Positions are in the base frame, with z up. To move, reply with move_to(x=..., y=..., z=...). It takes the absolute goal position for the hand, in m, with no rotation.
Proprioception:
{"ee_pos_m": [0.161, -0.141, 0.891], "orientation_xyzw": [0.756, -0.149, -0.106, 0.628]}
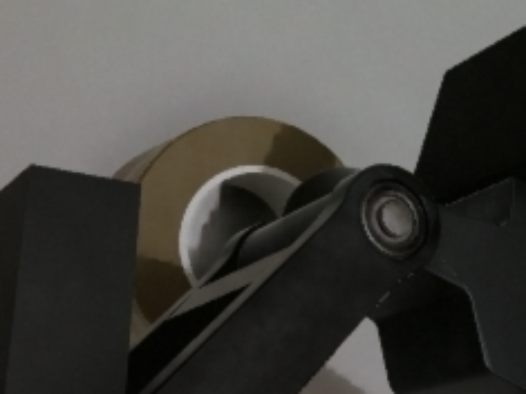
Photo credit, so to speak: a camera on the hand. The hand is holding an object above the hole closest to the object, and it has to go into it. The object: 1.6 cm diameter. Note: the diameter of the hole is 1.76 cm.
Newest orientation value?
[0.756, -0.149, -0.106, 0.628]
